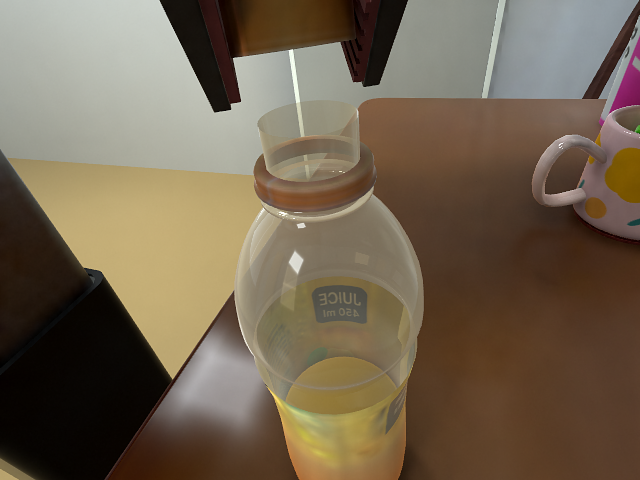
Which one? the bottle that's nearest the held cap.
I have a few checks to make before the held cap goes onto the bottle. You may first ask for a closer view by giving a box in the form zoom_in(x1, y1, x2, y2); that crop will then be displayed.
zoom_in(190, 0, 480, 290)
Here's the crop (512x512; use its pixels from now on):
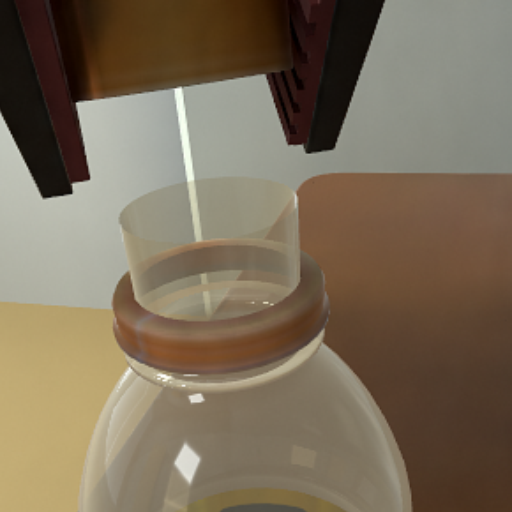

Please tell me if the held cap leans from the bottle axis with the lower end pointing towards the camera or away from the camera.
towards

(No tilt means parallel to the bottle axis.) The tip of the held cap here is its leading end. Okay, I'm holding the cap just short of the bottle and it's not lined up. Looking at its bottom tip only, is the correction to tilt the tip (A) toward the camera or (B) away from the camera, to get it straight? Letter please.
B

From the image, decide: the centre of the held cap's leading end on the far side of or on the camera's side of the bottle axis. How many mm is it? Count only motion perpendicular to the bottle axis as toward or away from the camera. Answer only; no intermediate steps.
9.9 mm to the far side

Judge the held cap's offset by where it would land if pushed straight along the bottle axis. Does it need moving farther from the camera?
No.

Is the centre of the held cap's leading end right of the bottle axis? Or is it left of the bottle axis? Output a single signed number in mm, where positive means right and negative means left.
-1.9

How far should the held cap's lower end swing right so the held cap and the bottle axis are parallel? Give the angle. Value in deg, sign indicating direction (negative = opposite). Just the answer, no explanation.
-1
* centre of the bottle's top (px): [216, 278]
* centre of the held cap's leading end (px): [180, 85]
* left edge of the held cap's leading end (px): [68, 102]
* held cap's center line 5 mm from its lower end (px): [174, 45]
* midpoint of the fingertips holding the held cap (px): [176, 102]
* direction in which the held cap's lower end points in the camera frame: [0.13, 0.86, 0.49]
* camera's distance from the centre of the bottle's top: 10.1 cm
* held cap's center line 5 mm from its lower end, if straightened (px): [174, 45]
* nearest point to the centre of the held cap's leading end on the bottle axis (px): [195, 98]
